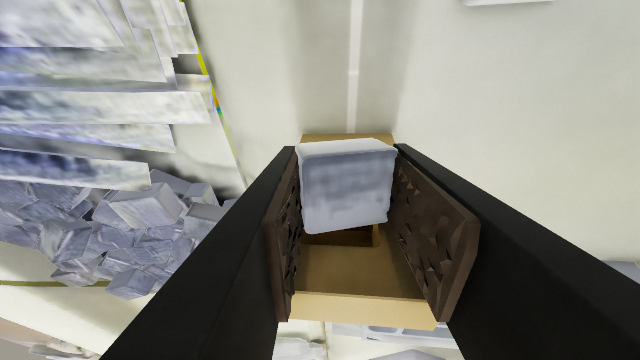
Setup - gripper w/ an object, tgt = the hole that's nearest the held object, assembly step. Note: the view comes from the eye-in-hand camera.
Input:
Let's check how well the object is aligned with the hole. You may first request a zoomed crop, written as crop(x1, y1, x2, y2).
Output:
crop(240, 120, 470, 350)
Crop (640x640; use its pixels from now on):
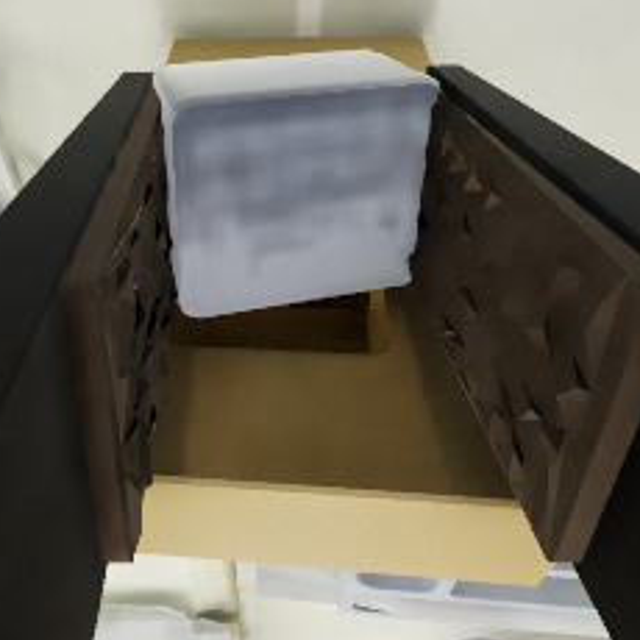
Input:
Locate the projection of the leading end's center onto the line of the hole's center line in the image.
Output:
[260, 267]
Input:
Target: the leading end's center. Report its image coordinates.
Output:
[285, 268]
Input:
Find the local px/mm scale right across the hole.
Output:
7.1
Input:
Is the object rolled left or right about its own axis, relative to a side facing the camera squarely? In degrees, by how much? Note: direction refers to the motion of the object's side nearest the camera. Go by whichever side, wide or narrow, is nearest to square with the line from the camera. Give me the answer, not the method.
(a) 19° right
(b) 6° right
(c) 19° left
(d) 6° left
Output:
a
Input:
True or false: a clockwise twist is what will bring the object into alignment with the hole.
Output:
True
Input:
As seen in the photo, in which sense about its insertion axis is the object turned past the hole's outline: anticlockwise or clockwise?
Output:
anticlockwise
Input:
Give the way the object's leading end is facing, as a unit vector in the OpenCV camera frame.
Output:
[0.03, 0.92, 0.40]
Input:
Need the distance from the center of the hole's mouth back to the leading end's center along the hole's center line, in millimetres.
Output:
4.6 mm
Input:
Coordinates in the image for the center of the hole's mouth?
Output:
[261, 289]
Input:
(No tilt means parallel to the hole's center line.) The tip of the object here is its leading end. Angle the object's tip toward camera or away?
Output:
away
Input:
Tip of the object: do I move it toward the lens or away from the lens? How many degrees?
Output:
Away from the lens, 15°
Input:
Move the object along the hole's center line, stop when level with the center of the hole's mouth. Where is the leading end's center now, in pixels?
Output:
[284, 290]
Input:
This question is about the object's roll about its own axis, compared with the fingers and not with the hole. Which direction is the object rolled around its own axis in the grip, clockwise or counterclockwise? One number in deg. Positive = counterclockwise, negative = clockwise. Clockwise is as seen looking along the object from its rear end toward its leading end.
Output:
14
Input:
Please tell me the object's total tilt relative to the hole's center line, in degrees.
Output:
15°
